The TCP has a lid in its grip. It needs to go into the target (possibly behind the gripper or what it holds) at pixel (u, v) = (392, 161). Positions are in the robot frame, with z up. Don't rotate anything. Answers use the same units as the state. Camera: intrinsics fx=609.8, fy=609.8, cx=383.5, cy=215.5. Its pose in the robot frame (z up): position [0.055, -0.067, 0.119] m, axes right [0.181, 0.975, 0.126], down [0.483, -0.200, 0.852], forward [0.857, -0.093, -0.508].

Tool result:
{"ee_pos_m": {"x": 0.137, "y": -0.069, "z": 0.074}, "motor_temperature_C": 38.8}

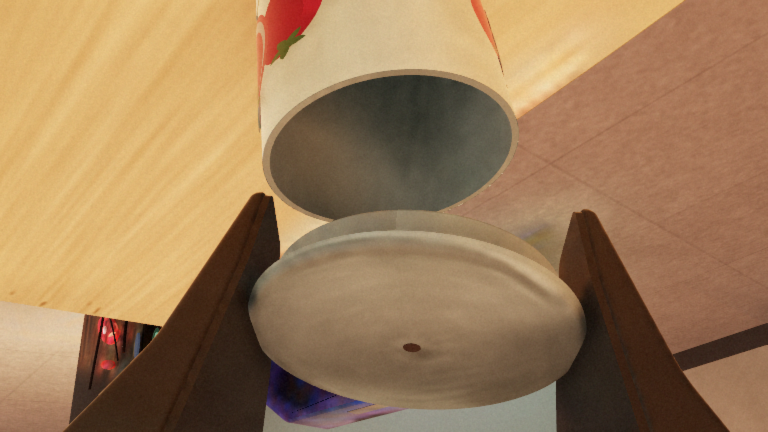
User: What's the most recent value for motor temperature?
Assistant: 38.8 C
